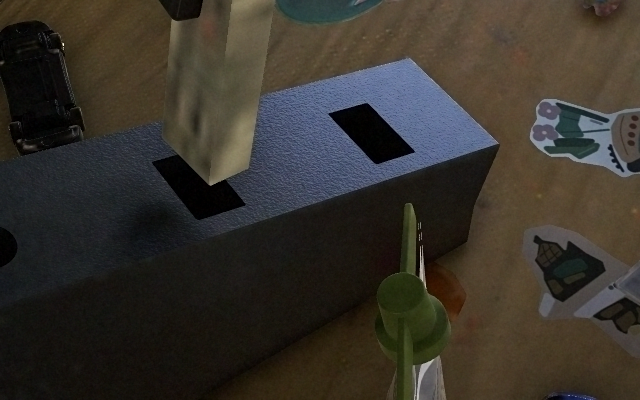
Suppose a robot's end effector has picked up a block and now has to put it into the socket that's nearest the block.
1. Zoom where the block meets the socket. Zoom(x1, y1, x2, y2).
zoom(30, 0, 370, 340)
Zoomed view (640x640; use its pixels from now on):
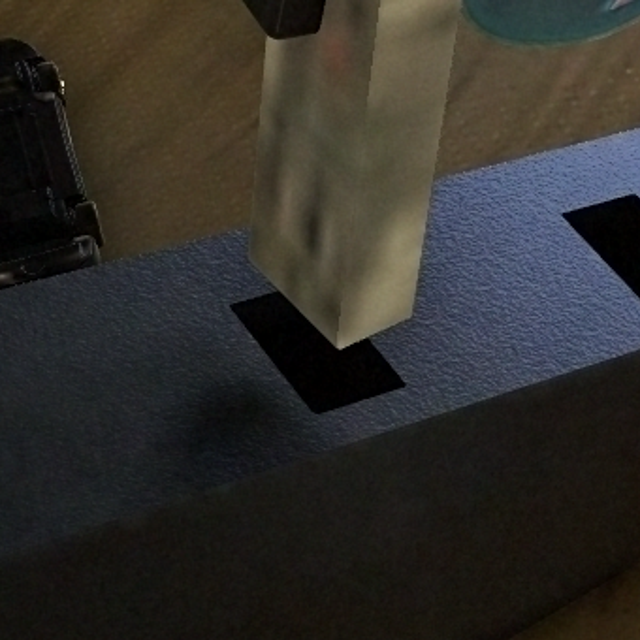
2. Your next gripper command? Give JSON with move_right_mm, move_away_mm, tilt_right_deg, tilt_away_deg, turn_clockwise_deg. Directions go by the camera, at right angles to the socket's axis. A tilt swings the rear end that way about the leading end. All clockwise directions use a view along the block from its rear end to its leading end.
{"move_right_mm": 0.0, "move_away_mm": 0.1, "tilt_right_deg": 4, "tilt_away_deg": 3, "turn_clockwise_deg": 5}
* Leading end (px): [329, 288]
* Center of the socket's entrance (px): [317, 345]
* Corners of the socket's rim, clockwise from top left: [227, 304], [319, 279], [407, 386], [314, 415]
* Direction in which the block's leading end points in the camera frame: [-0.15, 0.70, 0.70]
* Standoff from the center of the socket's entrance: 1.26 cm
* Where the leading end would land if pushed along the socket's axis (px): [317, 345]
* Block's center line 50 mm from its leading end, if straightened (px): [385, 30]
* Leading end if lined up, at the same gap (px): [329, 287]
